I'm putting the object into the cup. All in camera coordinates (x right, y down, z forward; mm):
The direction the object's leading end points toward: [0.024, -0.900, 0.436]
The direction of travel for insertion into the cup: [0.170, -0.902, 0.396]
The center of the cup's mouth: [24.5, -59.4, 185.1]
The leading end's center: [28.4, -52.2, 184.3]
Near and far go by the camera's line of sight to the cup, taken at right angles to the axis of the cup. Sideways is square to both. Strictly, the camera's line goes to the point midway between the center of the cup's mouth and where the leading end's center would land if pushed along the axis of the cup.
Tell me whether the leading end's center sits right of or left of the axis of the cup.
right

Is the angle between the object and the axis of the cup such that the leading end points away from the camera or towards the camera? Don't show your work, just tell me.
away

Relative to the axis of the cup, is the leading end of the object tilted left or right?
left

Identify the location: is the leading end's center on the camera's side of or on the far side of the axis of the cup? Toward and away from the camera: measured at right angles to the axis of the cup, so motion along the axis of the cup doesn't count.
far side
